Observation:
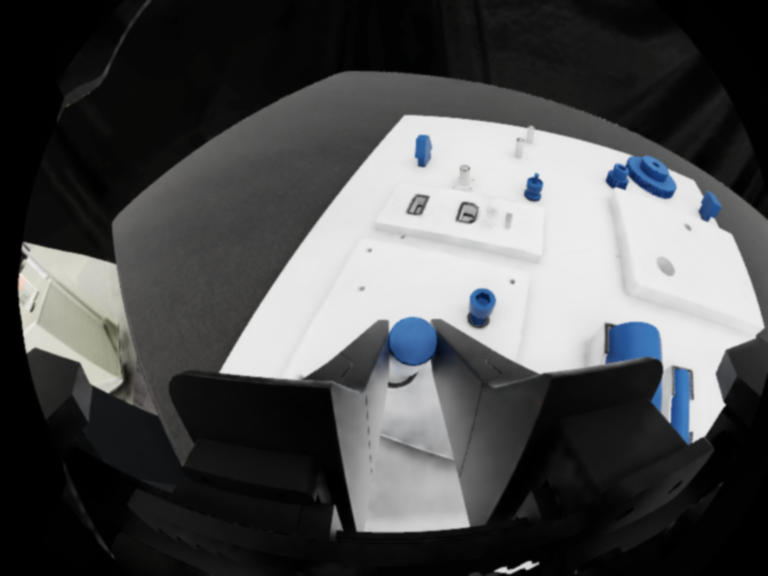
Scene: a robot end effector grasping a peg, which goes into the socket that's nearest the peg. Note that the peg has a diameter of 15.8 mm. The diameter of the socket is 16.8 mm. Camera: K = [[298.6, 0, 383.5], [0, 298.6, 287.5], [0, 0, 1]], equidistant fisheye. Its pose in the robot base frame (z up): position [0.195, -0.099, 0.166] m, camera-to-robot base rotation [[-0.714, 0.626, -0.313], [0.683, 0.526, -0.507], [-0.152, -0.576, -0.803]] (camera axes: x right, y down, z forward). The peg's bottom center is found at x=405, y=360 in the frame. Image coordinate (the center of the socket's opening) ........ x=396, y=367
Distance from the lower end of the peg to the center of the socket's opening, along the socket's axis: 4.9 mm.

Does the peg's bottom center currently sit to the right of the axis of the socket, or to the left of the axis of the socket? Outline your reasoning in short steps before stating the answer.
Bottom at x=405, y=360, socket at x=396, y=367
Gap along the axis ≈ 4.9 mm
Pushed straight in, it lands at x=406, y=363
Its miss has a component of 10.7 px right
Scale that way ≈ 2.05 px/mm
Offset = 10.7 / 2.05 = 5.2 mm
So: right

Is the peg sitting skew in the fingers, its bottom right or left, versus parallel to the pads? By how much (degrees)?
0 deg

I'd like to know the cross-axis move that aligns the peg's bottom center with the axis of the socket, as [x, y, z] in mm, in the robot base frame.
[4.5, -2.5, 0.0]

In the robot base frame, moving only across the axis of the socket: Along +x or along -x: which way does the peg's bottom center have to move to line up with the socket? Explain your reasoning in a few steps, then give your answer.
Move right ≈ -5.2 mm, along [-0.87, 0.50, 0.00]
Move to the far side ≈ -0.1 mm, along [-0.50, -0.87, 0.00]
x: -5.2 × -0.87 + -0.1 × -0.5 = 4.6 mm
So: +x

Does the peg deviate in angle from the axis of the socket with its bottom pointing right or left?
left

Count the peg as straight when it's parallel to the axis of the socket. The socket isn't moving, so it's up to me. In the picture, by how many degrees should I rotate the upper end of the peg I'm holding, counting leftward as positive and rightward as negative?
4°

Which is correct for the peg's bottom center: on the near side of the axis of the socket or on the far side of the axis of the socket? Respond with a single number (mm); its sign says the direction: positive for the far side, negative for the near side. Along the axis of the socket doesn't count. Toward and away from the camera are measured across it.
0.1

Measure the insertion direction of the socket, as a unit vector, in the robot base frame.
[0.00, 0.00, -1.00]

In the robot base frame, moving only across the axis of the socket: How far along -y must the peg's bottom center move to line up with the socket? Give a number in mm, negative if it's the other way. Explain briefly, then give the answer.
Move right ≈ -5.2 mm, along [-0.87, 0.50, 0.00]
Move to the far side ≈ -0.1 mm, along [-0.50, -0.87, 0.00]
y: -5.2 × 0.5 + -0.1 × -0.87 = -2.5 mm
So: 2.5

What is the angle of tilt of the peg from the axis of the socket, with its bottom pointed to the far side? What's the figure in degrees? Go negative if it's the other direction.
16

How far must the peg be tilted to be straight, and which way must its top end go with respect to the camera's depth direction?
16 degrees, top end away from the camera

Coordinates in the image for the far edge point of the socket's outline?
x=391, y=351

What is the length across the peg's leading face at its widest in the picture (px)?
33 px

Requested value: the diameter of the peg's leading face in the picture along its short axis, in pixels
33 px

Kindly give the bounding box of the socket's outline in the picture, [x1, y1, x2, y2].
[378, 351, 413, 383]

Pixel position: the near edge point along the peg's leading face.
x=409, y=376

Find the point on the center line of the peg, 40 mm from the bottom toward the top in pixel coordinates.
x=411, y=345

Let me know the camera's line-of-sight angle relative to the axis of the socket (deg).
21 deg

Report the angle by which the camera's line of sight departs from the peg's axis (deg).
8 deg

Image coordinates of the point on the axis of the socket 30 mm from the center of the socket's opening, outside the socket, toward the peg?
x=387, y=341

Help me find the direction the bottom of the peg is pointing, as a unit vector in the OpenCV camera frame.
[0.02, 0.36, 0.93]

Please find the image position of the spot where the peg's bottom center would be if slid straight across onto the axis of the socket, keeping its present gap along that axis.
x=394, y=363

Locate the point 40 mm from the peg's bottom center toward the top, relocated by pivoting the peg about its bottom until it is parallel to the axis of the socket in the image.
x=395, y=319

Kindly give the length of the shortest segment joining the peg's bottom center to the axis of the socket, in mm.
5.2 mm
